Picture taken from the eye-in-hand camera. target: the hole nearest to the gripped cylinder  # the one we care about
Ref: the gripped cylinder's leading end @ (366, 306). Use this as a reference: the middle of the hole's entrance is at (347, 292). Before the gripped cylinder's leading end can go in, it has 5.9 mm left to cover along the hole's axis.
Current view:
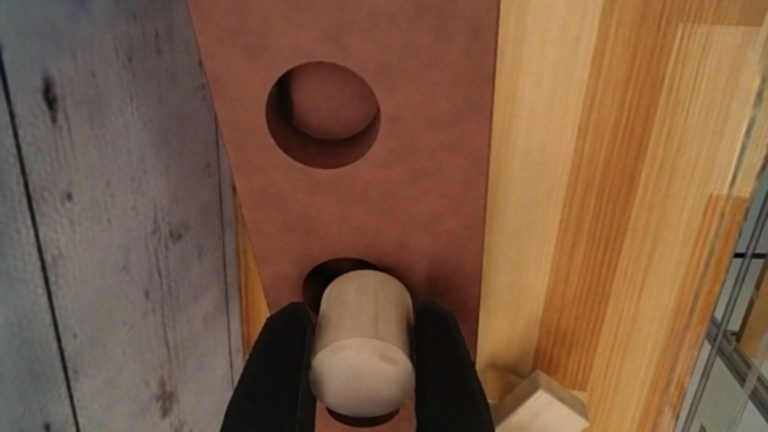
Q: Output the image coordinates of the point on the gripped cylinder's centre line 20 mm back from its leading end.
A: (363, 352)
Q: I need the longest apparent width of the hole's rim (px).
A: 91
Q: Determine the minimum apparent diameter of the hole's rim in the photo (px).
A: 67
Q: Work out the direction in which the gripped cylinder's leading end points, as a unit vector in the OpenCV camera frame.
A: [0.01, -0.48, 0.88]
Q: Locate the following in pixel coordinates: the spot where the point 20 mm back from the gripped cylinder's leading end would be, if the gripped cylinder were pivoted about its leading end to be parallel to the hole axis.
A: (365, 357)
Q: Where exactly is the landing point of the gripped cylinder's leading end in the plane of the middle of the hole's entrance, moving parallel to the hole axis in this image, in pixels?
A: (367, 293)
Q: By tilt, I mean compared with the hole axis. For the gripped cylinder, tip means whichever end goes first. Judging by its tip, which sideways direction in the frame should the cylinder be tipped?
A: Left
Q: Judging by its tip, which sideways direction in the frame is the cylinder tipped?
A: Right
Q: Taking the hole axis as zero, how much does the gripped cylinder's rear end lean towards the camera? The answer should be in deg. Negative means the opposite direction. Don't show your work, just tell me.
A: 5.6
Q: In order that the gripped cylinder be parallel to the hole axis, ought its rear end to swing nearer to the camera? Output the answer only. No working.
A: no
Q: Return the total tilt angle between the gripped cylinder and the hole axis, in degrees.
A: 5.8
